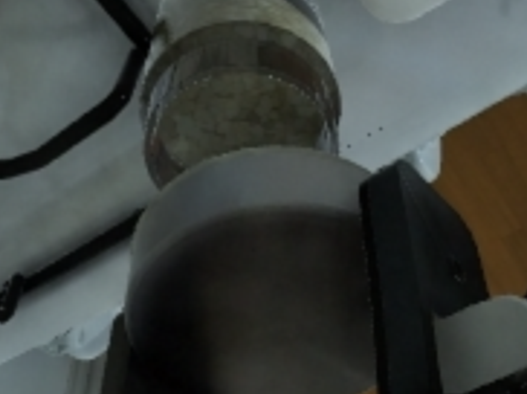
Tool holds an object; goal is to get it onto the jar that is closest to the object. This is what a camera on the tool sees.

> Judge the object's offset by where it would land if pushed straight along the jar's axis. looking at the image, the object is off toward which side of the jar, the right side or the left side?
the right side

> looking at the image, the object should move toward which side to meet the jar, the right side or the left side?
the left side

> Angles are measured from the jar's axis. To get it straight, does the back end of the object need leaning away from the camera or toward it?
Away from the camera

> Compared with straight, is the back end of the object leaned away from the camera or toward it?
Toward the camera

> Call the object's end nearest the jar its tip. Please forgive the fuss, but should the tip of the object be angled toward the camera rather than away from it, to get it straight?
Yes
